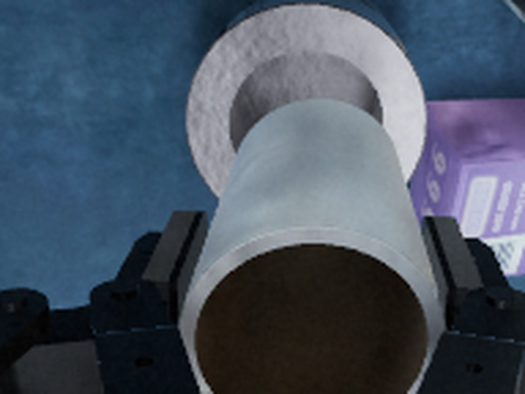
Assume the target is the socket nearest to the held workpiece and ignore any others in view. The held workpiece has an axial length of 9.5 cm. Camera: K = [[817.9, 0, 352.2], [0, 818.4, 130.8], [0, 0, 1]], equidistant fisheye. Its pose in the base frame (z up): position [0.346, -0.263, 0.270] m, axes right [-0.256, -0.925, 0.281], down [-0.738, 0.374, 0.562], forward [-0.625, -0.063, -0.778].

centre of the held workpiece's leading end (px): (316, 177)
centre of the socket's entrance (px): (305, 124)
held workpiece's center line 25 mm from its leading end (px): (315, 207)
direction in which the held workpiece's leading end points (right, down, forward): [-0.03, -0.26, 0.97]
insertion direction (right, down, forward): [-0.03, -0.27, 0.96]
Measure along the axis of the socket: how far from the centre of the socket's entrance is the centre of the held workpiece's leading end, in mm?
Can't tell exactly at this size: roughly 34 to 61 mm. A closer look would help.
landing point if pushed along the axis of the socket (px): (317, 139)
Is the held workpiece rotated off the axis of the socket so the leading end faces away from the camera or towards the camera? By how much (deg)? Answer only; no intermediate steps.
1 deg away
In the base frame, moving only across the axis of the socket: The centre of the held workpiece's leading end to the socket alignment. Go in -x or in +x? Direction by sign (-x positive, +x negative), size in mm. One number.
-6
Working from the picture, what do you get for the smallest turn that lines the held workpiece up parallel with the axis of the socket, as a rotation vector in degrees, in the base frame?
[0, -1, 0]
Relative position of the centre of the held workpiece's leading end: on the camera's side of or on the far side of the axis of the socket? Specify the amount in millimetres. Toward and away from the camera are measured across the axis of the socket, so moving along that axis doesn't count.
5 mm to the far side
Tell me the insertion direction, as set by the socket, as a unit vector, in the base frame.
[-0.39, -0.13, -0.91]
